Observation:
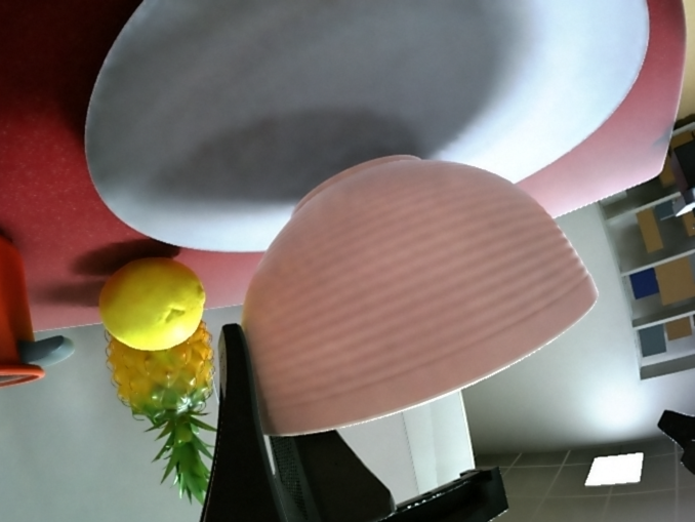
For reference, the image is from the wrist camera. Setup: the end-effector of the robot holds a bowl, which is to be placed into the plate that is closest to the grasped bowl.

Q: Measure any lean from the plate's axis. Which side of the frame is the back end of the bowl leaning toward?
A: Right
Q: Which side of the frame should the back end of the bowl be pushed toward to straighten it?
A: Left
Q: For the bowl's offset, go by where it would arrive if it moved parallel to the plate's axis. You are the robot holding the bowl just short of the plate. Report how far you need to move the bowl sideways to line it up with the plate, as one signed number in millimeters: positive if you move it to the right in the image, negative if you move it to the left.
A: +20.4 mm
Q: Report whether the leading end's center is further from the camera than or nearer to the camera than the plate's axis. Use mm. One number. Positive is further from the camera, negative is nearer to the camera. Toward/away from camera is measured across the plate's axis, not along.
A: 16.9
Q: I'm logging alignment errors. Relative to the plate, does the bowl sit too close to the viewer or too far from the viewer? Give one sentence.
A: It sits too far from the viewer.
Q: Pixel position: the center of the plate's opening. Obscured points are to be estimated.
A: [397, 157]
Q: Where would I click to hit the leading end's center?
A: [358, 195]
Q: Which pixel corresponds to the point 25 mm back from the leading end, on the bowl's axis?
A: [382, 246]
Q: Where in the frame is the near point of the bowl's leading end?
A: [343, 168]
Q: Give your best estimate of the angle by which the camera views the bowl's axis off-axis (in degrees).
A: 70
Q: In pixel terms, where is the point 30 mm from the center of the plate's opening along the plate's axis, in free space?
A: [421, 228]
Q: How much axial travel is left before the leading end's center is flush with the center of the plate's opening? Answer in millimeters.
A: 4.2 mm
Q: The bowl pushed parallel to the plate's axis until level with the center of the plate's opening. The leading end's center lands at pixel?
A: [356, 187]
